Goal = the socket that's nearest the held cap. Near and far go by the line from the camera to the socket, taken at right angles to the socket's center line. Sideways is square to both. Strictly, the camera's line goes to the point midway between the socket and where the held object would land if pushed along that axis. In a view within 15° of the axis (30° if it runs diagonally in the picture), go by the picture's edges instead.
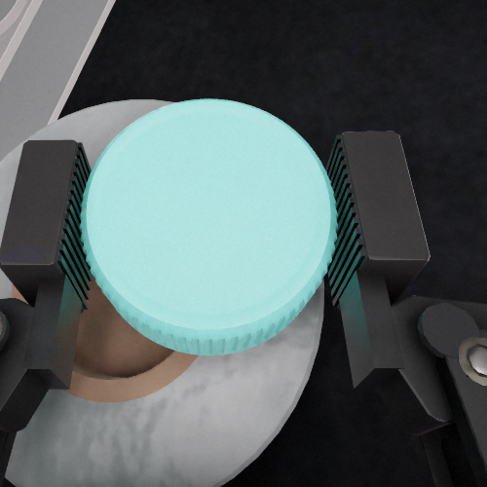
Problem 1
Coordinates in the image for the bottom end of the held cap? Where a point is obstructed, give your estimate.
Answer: (207, 236)

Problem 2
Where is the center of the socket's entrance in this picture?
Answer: (112, 281)

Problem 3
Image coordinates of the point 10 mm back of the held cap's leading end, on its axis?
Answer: (207, 214)

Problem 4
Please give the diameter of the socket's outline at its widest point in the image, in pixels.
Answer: 188 px

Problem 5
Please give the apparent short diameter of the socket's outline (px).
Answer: 170 px

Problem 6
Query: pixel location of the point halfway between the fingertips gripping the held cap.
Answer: (207, 147)

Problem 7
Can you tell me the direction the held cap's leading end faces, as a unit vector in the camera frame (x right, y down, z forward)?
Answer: [0.05, 0.39, 0.92]

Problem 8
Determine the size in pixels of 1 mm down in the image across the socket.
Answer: 5.4

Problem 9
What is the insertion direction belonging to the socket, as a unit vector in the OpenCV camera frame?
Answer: [0.22, 0.31, 0.92]

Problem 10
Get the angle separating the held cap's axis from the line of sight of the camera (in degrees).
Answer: 17 degrees

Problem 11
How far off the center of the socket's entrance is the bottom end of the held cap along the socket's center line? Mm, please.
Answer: 17 mm

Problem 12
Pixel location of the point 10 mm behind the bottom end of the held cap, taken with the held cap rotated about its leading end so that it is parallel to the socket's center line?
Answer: (194, 220)

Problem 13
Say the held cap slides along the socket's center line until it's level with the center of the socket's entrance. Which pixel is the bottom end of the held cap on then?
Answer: (224, 256)

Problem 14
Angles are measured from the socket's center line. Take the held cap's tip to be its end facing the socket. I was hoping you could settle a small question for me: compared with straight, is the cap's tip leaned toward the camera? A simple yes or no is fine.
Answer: No

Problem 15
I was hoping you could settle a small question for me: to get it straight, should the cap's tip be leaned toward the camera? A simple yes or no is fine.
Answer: Yes

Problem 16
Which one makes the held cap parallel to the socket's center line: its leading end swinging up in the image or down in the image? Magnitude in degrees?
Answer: up, 9 degrees

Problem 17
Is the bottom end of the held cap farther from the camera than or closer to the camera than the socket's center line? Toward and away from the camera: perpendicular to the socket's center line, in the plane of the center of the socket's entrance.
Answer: closer

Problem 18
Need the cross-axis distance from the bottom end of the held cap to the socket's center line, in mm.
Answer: 22 mm

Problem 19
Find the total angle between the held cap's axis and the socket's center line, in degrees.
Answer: 11 degrees
